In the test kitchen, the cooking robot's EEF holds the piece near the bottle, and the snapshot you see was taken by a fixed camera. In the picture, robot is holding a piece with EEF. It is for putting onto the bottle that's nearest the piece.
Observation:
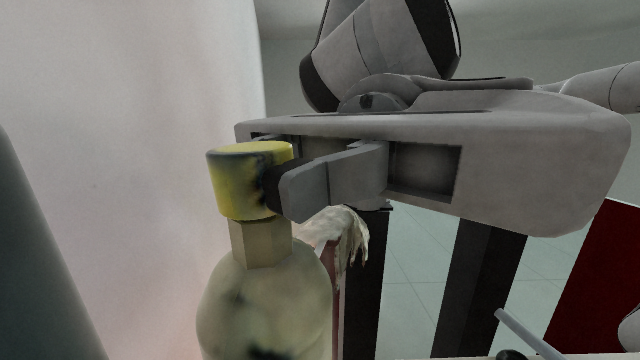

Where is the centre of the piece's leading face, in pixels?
(260, 201)
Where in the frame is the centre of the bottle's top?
(261, 209)
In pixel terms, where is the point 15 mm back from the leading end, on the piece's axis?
(254, 169)
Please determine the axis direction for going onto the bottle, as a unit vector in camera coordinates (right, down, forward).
[0.01, 0.96, 0.28]
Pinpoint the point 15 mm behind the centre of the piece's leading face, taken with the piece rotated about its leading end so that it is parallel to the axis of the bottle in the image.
(256, 169)
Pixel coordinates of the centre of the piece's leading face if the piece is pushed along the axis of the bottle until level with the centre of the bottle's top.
(261, 209)
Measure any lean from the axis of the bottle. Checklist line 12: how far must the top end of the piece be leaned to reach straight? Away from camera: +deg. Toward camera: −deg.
2°
